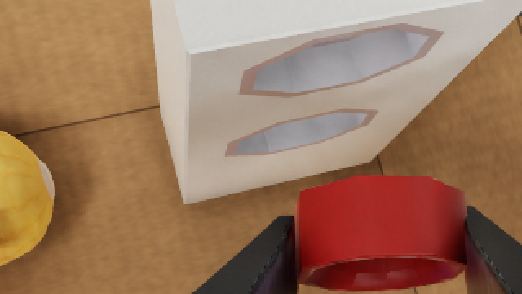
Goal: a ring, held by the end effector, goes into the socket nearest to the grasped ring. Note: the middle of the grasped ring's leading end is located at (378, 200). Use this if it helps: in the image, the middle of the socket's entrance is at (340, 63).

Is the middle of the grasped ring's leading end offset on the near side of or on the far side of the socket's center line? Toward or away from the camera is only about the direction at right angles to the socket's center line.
far side
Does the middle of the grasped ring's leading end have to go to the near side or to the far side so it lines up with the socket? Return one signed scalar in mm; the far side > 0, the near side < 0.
-2.7
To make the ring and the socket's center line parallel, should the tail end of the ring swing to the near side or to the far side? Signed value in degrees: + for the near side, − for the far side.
-11
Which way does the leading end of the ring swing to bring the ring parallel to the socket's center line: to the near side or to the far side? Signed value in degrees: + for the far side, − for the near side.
-11
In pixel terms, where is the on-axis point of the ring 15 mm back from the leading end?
(382, 275)
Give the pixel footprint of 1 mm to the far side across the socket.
1.3
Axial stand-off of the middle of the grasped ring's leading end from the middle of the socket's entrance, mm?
27.8 mm
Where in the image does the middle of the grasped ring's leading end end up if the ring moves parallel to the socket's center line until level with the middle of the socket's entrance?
(341, 66)
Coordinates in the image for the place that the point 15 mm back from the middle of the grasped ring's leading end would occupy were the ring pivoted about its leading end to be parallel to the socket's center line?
(398, 274)
